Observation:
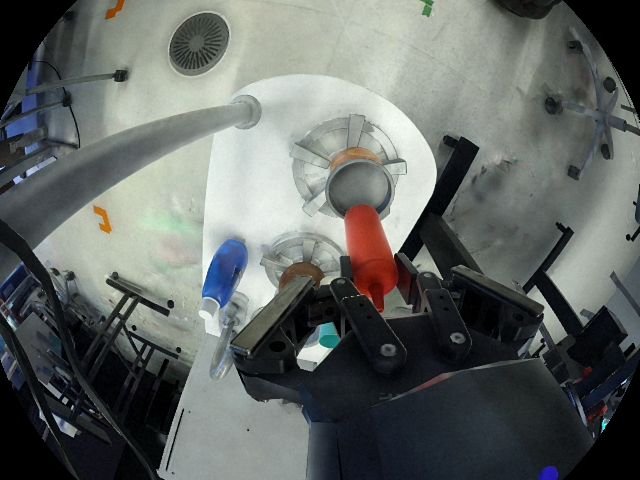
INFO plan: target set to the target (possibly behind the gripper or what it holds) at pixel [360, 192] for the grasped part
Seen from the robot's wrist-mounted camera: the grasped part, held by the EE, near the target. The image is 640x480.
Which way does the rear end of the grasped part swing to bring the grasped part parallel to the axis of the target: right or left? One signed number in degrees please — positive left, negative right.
0
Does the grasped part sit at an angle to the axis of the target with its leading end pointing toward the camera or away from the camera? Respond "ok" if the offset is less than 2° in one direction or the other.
ok
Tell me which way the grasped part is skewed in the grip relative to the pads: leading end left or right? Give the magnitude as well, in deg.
right, 1°
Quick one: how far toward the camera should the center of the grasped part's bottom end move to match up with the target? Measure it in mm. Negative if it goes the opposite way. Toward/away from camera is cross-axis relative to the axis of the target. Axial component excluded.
27
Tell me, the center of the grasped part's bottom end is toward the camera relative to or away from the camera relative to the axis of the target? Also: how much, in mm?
away, 27 mm
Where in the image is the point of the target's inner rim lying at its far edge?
(366, 219)
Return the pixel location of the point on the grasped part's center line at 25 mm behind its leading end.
(364, 233)
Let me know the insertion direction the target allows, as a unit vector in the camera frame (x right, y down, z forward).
[0.05, -0.56, 0.83]
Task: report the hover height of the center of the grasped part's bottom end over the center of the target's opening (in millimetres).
3 mm
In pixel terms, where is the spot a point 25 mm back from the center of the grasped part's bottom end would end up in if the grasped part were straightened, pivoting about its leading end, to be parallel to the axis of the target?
(364, 232)
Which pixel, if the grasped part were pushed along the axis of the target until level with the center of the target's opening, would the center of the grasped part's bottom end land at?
(361, 218)
